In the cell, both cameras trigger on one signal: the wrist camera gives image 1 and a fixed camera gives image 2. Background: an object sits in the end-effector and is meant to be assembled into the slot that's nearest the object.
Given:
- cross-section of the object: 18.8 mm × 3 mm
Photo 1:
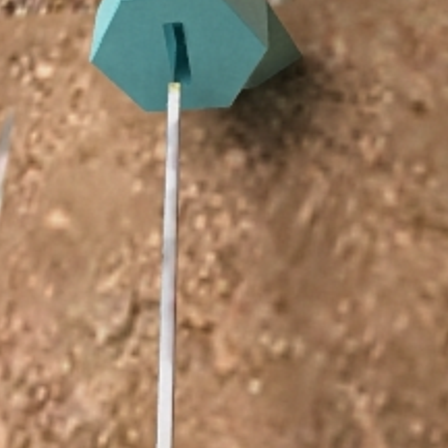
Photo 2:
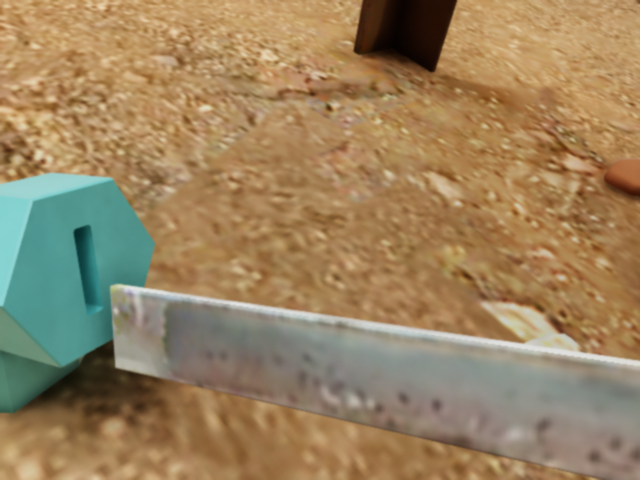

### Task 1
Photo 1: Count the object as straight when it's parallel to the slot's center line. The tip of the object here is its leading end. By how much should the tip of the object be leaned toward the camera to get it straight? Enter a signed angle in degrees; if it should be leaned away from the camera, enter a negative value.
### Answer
2°
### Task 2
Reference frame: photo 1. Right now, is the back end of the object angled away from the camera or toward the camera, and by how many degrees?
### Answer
Toward the camera, 2 degrees
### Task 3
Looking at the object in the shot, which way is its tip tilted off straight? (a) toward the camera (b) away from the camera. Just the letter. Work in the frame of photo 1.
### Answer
b
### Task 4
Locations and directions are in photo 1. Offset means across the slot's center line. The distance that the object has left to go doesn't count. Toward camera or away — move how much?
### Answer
11 mm toward the camera.
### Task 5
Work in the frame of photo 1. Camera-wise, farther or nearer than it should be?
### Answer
Farther
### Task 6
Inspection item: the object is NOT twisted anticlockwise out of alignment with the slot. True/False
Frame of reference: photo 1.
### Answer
True
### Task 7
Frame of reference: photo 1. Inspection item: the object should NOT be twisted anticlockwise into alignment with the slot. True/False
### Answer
False
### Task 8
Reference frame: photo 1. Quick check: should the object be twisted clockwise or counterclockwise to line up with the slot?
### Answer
counterclockwise
